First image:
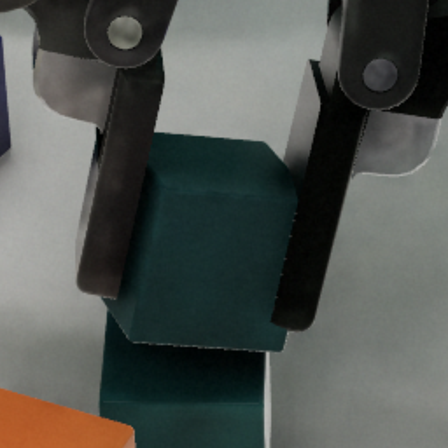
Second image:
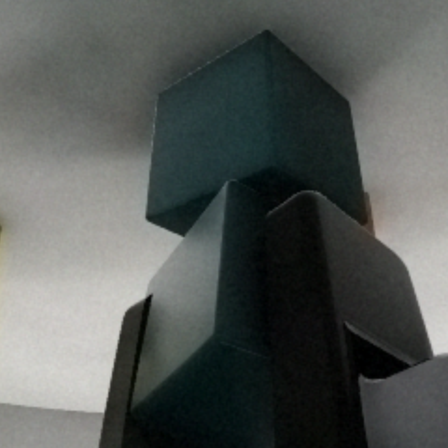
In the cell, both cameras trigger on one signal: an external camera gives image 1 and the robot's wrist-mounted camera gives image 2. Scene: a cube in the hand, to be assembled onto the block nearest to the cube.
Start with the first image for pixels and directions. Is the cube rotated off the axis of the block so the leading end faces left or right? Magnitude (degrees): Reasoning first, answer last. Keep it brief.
Leading end at [182, 315]
20 mm back along its center line: [208, 196]
If it were straight, that would be at [178, 215]
The difference has a component of 31.3 px right
At about 6.58 px/mm, that's 31.3 / 6.58 = 4.8 mm
Its tail end leans asin(4.8 / 20) = 14° that way, so its leading end points left
So: 14° left

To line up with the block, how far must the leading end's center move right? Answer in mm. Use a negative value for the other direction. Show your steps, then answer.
Leading end at [182, 315], block at [184, 350]
Gap along the axis ≈ 7.1 mm
Pushed straight on, it lands at [184, 350]
Its miss has a component of 0.2 px left
Scale that way ≈ 6.4 px/mm
Offset = 0.2 / 6.4 = 0.0 mm
So: 0.0

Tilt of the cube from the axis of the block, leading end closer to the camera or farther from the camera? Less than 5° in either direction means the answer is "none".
closer

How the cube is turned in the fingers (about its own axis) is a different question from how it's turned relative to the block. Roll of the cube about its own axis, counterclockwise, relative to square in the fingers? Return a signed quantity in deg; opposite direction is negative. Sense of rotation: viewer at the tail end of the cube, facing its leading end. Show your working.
Across its leading end, its midline runs from [105, 309] to [258, 320]
Square in the fingers, that would run from [102, 301] to [262, 329]
So it's rolled about 15° counterclockwise
So: +15

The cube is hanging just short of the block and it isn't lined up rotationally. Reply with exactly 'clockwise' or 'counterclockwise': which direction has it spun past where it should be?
counterclockwise
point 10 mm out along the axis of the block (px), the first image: [182, 301]
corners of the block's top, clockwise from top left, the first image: [106, 296], [269, 297], [265, 405], [96, 404]
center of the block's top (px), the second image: [259, 225]
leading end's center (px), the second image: [260, 268]
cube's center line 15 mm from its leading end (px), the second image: [260, 350]
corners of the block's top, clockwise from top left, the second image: [141, 221], [275, 164], [371, 225], [248, 266]
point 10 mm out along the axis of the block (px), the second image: [261, 286]
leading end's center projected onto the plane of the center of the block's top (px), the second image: [258, 225]
